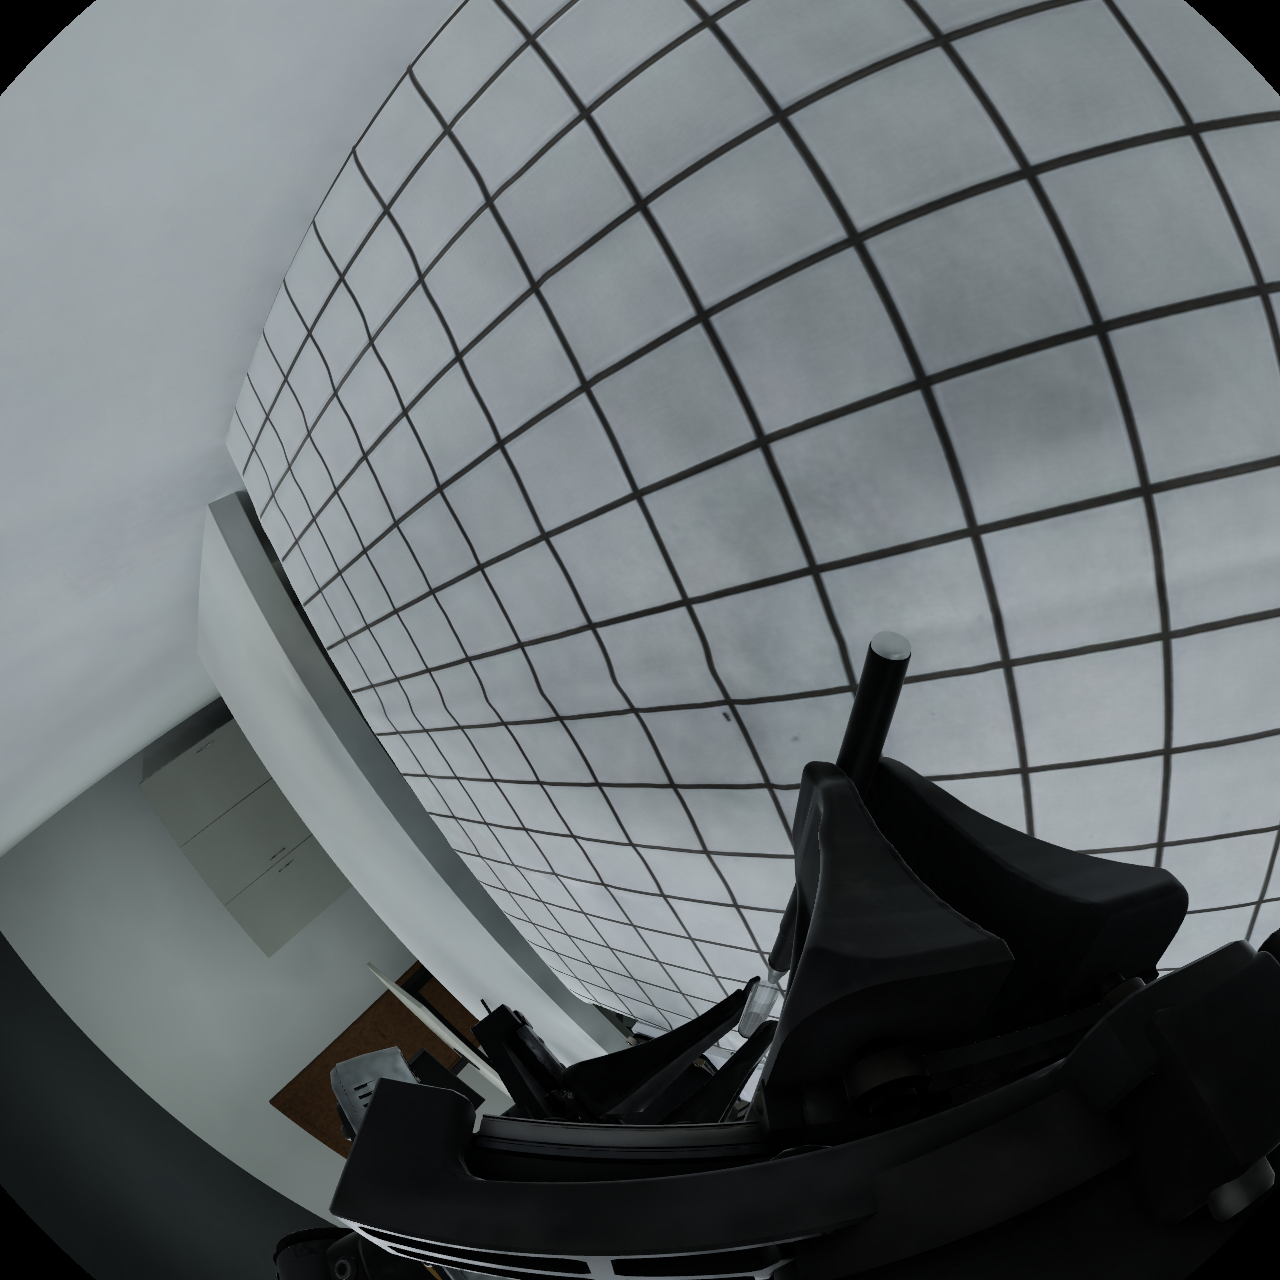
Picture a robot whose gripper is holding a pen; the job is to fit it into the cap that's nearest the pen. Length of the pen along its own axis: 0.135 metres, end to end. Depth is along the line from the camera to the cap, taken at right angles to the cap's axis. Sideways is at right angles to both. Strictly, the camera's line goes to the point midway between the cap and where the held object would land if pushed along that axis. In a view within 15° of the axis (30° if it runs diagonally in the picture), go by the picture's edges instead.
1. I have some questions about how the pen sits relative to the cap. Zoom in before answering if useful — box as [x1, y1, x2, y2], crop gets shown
[730, 930, 830, 1030]
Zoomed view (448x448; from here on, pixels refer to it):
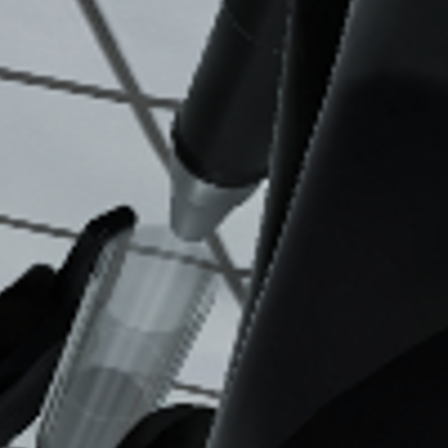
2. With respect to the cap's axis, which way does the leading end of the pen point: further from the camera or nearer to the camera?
Nearer
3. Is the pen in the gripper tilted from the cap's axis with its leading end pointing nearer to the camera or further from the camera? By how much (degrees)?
Nearer, 2 degrees
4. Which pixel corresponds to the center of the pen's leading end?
(191, 223)
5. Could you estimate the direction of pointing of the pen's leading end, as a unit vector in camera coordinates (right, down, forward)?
[0.00, 0.85, 0.53]
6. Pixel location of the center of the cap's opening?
(155, 279)
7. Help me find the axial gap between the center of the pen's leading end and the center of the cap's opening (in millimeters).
6.8 mm
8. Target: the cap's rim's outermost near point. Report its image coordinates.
(134, 328)
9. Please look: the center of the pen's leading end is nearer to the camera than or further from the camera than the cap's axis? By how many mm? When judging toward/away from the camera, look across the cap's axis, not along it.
Further, 2.5 mm
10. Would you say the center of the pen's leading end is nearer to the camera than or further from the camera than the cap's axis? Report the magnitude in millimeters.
Further, 2.5 mm
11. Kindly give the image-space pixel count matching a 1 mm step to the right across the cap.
12.8
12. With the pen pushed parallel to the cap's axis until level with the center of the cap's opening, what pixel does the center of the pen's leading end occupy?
(177, 256)
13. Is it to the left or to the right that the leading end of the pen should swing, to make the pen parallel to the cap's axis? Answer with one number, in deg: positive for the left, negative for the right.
-1
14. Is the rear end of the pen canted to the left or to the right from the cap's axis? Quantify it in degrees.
Right, 1 degree
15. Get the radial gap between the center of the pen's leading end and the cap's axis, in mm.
2.7 mm
